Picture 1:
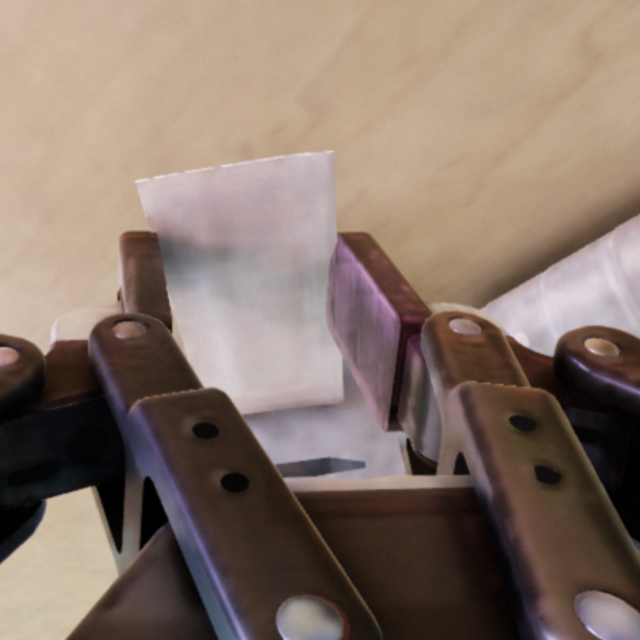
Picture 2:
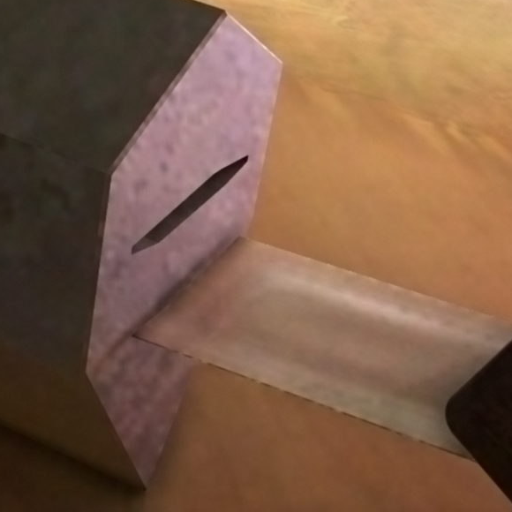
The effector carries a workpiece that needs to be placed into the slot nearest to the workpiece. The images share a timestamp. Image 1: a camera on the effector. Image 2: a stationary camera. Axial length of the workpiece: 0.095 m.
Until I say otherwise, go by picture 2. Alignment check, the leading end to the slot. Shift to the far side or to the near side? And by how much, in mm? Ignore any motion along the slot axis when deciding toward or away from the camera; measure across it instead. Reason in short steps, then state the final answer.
Picture 2: leading end at (190, 282), slot at (195, 199)
Picture 1: leading end at (274, 410), slot at (284, 472)
Let g be the gap along the axis, d the offset away from picture 2's camera, and s the offset downward in picture 2
s ≈ 13.1 mm
In picture 2 it looks 4.4 mm out along the axis: 0.94 g + 0.35 d - 0.01 s = 4.4
In picture 1 it looks 0.8 mm across the axis (right is positive): -0.77 d + 0.63 s = 0.8
Solving: g = 1.2 mm, d = 9.7 mm
Answer: 9.7 mm to the near side
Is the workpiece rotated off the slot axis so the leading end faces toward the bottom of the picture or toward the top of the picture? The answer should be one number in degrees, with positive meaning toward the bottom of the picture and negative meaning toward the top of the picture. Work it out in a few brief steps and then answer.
Leading end at (190, 282)
30 mm back along its center line: (350, 337)
If it were straight, that would be at (349, 347)
The difference has a component of 10.0 px toward the top of the picture
At about 6.26 px/mm, that's 10.0 / 6.26 = 1.6 mm
Its tail end leans asin(1.6 / 30) = 3° that way, so its leading end points toward the bottom of the picture
Answer: 3
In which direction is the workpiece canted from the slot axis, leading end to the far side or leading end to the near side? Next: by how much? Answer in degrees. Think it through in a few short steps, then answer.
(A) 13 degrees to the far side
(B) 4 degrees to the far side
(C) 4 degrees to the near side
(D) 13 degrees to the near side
Leading end at (190, 282)
30 mm back along its center line: (350, 337)
If it were straight, that would be at (349, 347)
The difference has a component of 2.2 px to the near side
At about 1.04 px/mm, that's 2.2 / 1.04 = 2.1 mm
Its tail end leans asin(2.1 / 30) = 4° that way, so its leading end points to the far side
Answer: B
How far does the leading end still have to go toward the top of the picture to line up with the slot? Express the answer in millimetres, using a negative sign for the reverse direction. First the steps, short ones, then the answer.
Leading end at (190, 282), slot at (195, 199)
Gap along the axis ≈ 1.2 mm
Pushed straight in, it lands at (184, 280)
Its miss has a component of 79.2 px toward the bottom of the picture
Scale that way ≈ 6.03 px/mm
Offset = 79.2 / 6.03 = 13.1 mm
Answer: 13.1
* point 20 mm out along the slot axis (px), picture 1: (275, 430)
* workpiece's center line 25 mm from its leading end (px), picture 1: (266, 362)
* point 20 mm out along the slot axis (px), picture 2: (305, 241)
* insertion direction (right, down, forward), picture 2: [-0.92, -0.31, 0.24]
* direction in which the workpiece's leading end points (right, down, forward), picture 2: [-0.92, -0.24, 0.30]
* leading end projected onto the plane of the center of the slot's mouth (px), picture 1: (274, 412)
